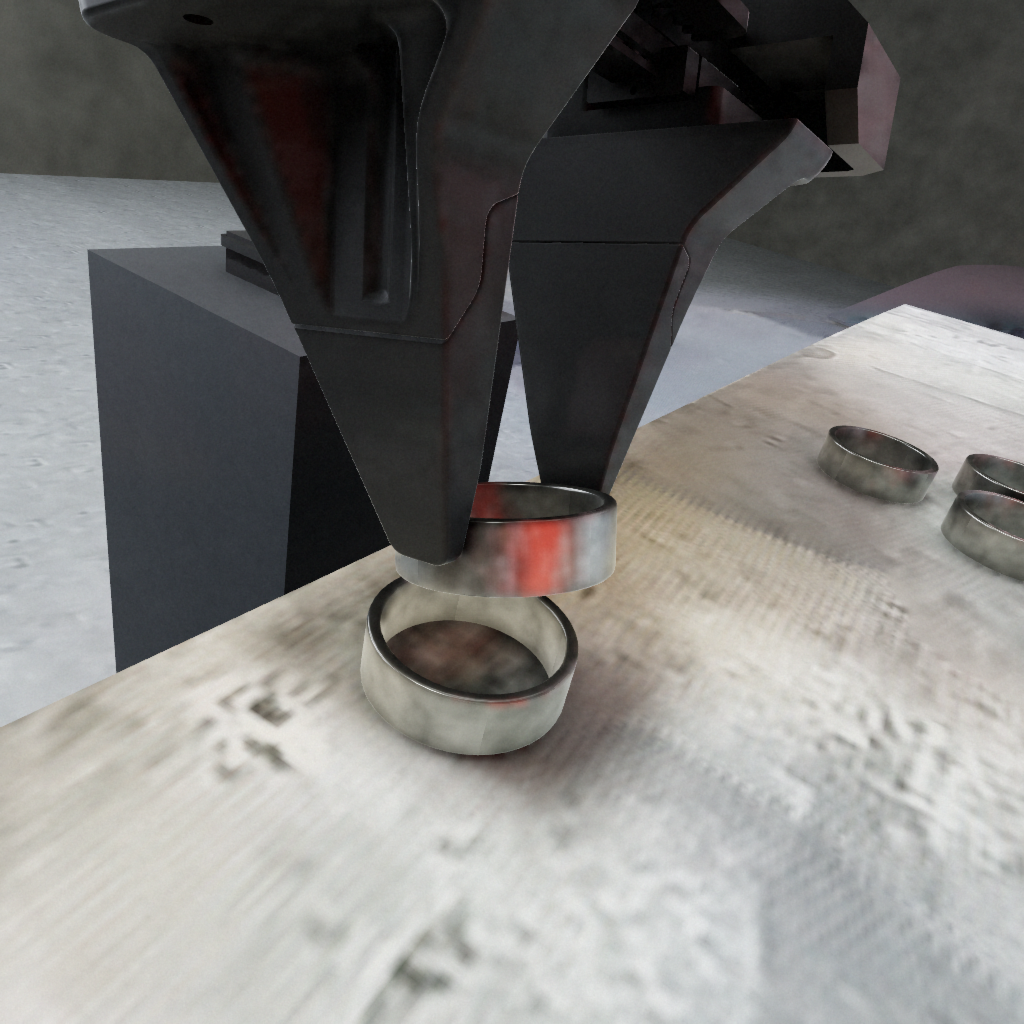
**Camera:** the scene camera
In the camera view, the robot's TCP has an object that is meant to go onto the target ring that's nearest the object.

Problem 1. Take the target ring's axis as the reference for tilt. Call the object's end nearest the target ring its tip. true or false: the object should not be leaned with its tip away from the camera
false
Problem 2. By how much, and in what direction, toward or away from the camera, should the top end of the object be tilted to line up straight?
17° toward the camera
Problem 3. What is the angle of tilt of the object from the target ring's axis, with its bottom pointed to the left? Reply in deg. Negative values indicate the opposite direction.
-12
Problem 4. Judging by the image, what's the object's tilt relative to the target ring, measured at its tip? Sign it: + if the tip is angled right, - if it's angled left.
12°
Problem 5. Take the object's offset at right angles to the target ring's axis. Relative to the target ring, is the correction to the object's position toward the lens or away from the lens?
Toward the lens
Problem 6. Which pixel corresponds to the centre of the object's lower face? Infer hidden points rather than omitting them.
(505, 565)
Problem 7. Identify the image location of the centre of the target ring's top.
(475, 625)
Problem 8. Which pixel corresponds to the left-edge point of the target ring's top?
(370, 602)
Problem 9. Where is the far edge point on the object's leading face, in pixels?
(516, 540)
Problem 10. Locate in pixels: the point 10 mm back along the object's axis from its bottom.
(505, 509)
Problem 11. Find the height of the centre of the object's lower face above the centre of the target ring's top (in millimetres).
11.5
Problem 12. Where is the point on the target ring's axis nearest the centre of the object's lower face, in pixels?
(486, 573)
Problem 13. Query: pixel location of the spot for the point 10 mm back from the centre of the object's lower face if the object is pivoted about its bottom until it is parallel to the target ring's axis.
(516, 516)
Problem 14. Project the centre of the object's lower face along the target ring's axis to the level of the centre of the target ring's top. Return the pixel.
(493, 617)
